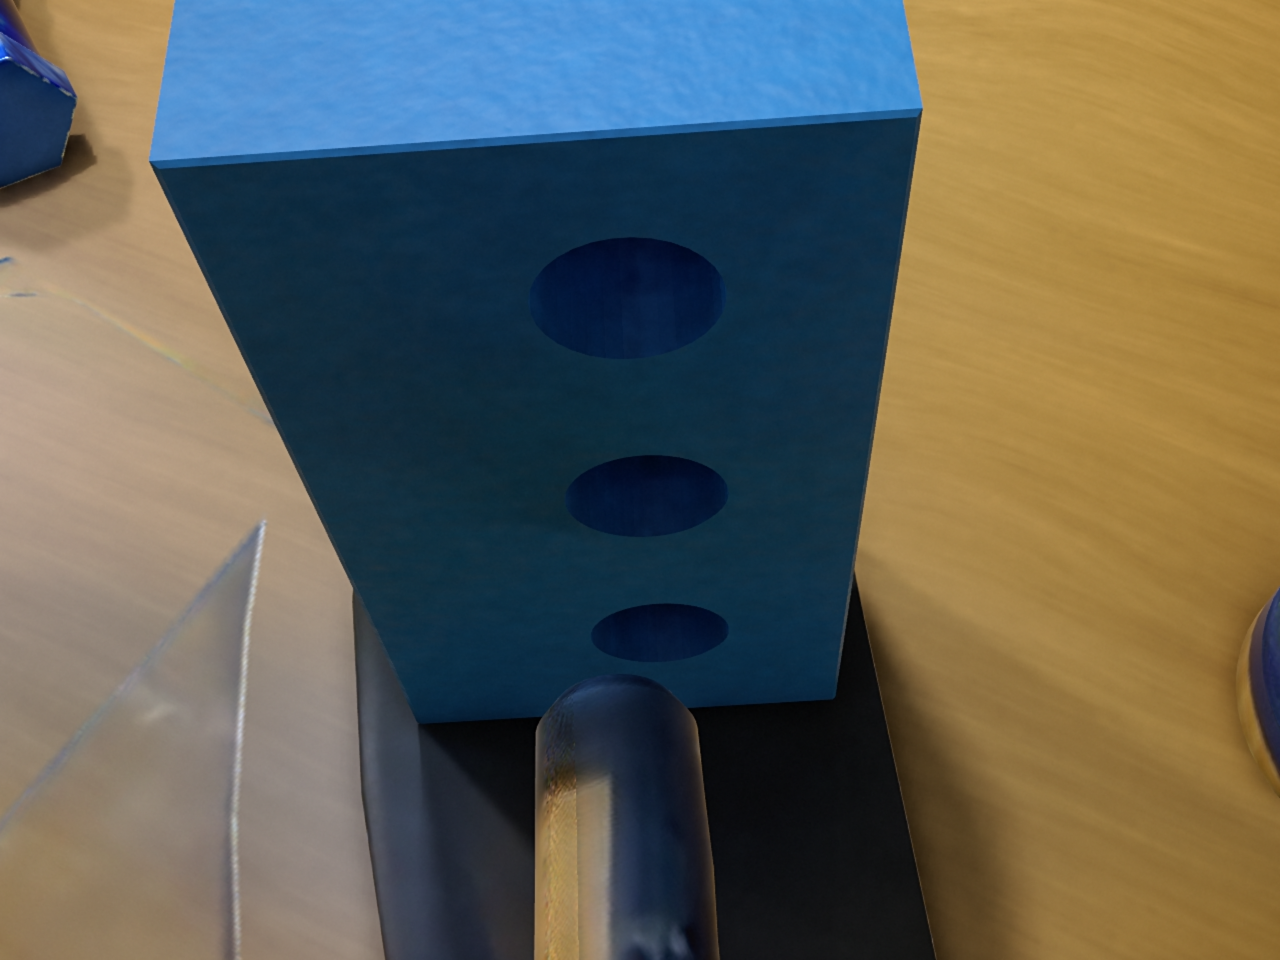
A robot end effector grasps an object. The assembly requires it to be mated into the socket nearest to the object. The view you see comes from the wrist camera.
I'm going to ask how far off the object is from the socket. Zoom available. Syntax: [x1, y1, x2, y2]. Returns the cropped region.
[290, 240, 1010, 960]
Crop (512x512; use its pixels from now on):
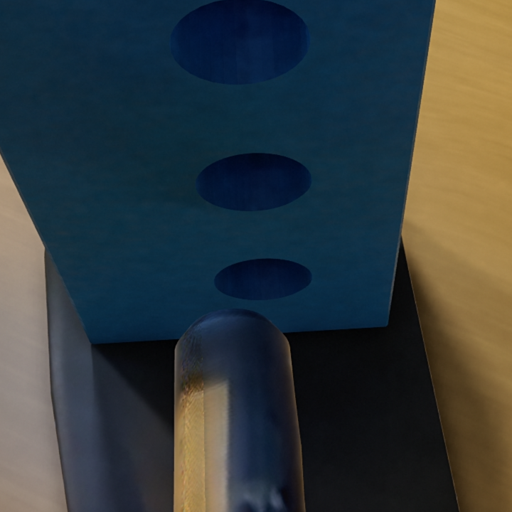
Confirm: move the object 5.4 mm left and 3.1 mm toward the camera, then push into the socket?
No. That move goes the wrong way. Tilt the object's tail end 16° away from the camera, pivoting on its leading end. Shift the object 5.4 mm right and 3.1 mm toward the camera. Then slide it straight in.
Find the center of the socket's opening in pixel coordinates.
x=253, y=183
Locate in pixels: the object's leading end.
x=231, y=335
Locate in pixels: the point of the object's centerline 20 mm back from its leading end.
x=235, y=429
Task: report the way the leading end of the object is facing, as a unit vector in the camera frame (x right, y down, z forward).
[-0.04, -0.69, 0.73]
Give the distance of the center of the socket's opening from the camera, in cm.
21.0 cm
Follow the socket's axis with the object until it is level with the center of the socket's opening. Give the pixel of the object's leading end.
x=226, y=192
